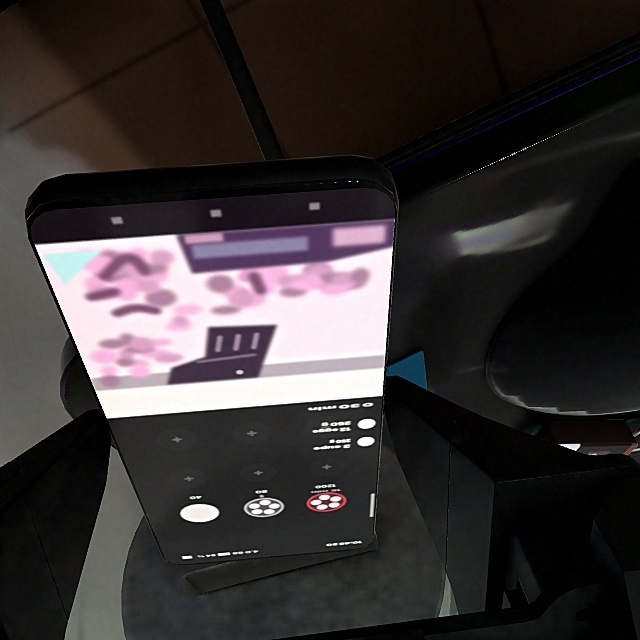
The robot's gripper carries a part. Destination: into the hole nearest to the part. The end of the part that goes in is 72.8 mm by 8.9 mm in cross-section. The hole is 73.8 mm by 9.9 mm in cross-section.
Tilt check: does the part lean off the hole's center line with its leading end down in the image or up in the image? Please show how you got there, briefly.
Leading end at (269, 548)
50 mm back along its center line: (258, 476)
If it were straight, that would be at (229, 485)
The difference has a component of 7.6 px up in the image
At about 3.06 px/mm, that's 7.6 / 3.06 = 2.5 mm
Its back end leans asin(2.5 / 50) = 3° that way, so its leading end points down in the image
=> down

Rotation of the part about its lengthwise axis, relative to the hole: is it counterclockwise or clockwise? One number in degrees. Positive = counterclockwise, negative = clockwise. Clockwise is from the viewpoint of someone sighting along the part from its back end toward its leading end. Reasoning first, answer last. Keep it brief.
Across its leading end, its midline runs from (177, 556) to (360, 540)
Matched to the hole, that would run from (177, 564) to (359, 532)
So it's rolled about 5° clockwise
=> -5

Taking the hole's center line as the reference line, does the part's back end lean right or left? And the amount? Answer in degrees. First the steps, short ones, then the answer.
Leading end at (269, 548)
50 mm back along its center line: (258, 476)
If it were straight, that would be at (229, 485)
The difference has a component of 28.0 px right
At about 3.23 px/mm, that's 28.0 / 3.23 = 8.7 mm
Its back end leans asin(8.7 / 50) = 10° that way, so its leading end points left
=> right, 10°

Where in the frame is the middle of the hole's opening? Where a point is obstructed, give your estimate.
(278, 562)

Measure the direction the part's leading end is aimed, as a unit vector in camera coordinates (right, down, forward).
[0.02, 0.66, 0.75]

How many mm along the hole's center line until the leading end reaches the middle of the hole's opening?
13.4 mm

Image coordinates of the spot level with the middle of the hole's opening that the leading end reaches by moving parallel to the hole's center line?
(278, 562)
